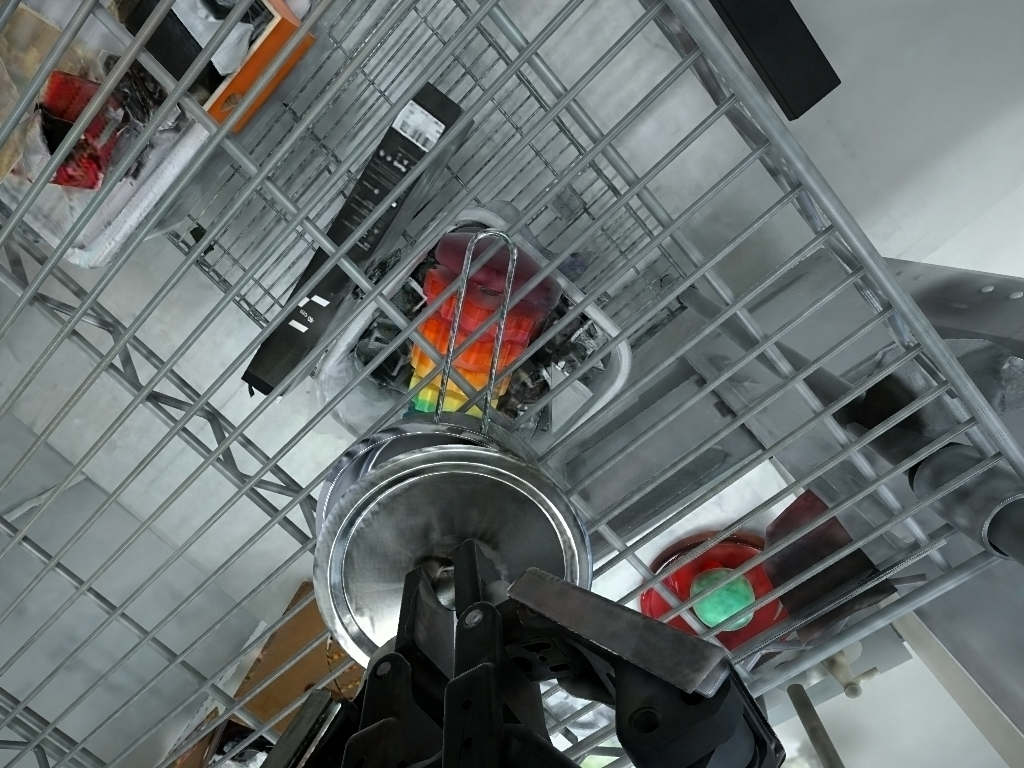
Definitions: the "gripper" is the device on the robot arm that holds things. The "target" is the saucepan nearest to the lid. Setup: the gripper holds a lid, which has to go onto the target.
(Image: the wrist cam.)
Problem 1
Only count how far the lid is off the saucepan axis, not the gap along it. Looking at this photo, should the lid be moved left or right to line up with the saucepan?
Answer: It should be moved left.
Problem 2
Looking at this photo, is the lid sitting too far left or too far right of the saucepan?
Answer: It's sitting too far right.
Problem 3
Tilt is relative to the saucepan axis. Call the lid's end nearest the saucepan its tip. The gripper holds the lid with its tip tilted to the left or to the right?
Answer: The tip is tilted to the left.
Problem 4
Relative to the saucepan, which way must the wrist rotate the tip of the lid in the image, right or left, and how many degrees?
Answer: Right, 6 degrees
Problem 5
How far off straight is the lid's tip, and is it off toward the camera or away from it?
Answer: 8°, away from the camera
